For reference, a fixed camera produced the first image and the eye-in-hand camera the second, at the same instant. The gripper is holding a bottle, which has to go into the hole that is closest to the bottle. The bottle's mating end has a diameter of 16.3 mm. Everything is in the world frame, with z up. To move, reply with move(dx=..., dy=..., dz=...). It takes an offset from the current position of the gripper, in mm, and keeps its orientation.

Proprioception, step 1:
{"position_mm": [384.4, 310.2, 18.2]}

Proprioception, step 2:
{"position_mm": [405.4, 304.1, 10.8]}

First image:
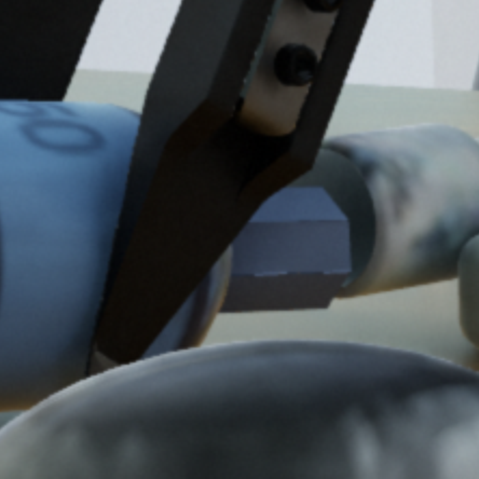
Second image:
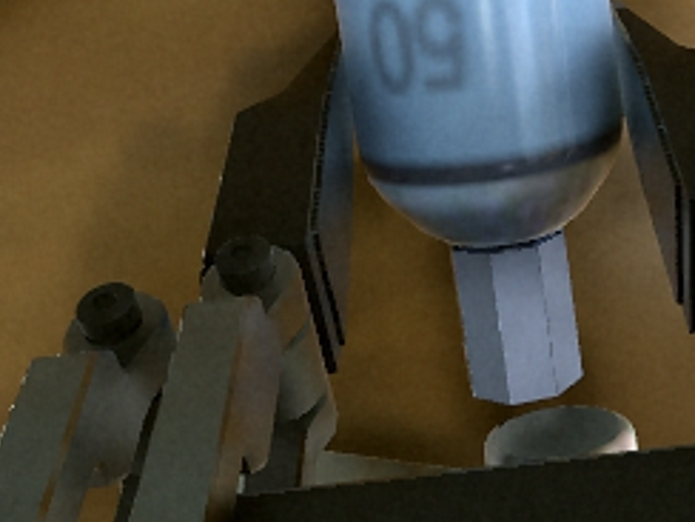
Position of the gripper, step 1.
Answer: [384.4, 310.2, 18.2]
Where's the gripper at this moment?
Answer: [405.4, 304.1, 10.8]
